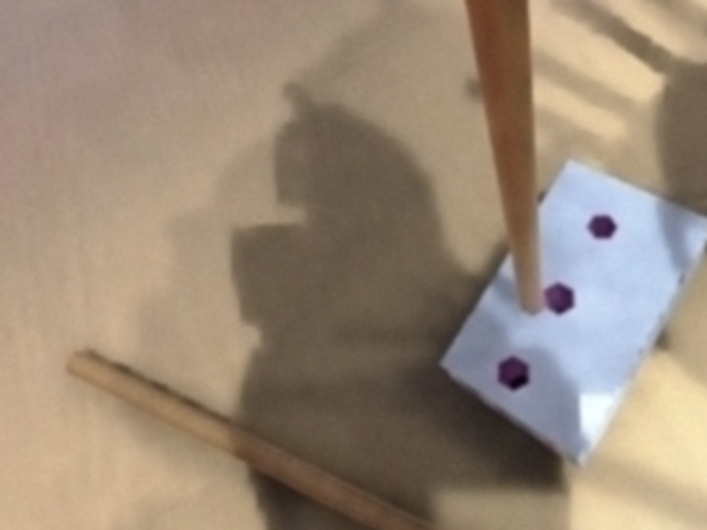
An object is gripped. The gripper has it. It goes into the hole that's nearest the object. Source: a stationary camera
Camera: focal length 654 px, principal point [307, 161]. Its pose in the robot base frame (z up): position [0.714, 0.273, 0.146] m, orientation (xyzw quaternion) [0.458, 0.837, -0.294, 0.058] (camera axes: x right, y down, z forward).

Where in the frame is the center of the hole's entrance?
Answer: [558, 298]
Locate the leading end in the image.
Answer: [531, 304]
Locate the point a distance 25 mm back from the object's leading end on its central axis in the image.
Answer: [526, 257]
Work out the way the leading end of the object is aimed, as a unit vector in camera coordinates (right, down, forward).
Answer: [0.31, 0.49, 0.81]
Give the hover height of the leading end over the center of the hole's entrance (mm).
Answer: 9
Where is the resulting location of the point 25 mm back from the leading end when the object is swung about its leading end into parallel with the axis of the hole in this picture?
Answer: [519, 265]
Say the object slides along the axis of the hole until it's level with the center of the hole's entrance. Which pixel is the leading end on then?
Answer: [535, 316]
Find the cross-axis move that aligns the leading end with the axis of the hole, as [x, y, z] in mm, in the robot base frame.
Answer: [-5.8, 2.0, 0.0]
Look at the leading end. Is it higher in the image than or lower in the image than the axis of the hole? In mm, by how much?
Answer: 3 mm lower
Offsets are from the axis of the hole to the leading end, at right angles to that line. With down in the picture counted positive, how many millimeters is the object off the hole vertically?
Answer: 3 mm
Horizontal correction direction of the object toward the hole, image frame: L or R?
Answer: R
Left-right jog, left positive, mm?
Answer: -5 mm
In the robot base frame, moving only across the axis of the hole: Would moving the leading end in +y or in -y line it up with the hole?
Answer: +y
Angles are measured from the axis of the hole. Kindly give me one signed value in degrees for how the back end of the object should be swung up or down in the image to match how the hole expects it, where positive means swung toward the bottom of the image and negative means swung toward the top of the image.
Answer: +3.0°
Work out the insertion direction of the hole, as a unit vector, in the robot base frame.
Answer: [0.00, 0.00, -1.00]
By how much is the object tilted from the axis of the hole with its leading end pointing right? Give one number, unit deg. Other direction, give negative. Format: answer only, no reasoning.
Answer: -3.2
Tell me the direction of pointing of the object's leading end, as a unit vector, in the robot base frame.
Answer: [0.08, -0.01, -1.00]
